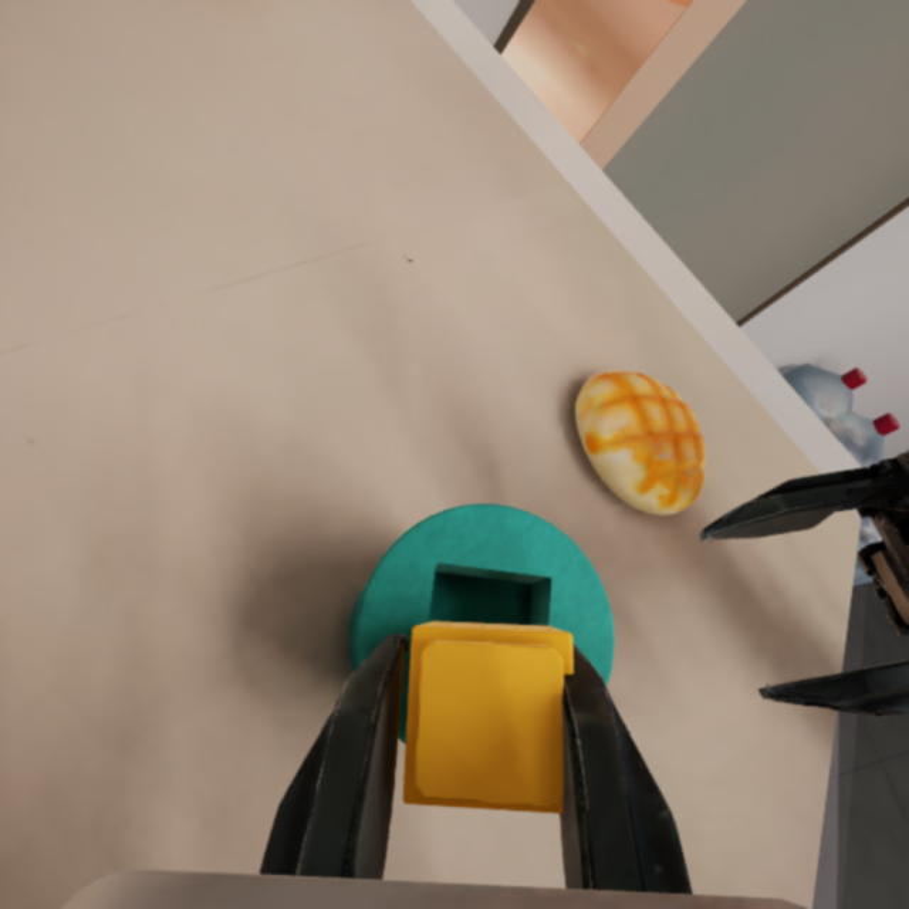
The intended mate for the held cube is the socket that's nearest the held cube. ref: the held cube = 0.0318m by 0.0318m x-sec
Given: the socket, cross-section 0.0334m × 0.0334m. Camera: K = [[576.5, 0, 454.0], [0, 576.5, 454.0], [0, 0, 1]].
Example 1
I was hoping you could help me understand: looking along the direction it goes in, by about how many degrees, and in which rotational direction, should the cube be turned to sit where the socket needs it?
5° clockwise
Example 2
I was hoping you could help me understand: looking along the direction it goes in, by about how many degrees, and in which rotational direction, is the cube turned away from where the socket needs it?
5° counterclockwise
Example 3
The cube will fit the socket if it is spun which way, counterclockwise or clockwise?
clockwise
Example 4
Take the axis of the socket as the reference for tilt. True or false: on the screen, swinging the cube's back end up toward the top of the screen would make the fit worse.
False
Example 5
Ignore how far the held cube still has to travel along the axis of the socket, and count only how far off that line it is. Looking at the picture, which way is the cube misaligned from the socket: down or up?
Down
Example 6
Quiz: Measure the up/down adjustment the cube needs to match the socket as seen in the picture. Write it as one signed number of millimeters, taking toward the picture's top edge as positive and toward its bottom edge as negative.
+14.0 mm
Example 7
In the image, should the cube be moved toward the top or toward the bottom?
Top
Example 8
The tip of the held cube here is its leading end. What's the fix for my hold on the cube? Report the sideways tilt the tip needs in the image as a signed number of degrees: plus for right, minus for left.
-8°
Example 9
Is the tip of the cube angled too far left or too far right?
Too far right
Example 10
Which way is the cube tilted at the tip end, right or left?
Right
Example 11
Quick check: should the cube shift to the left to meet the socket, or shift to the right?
It should shift to the right.
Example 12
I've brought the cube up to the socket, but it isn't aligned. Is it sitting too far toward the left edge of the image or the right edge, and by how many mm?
The left edge, 1.1 mm
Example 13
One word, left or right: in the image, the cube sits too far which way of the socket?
left
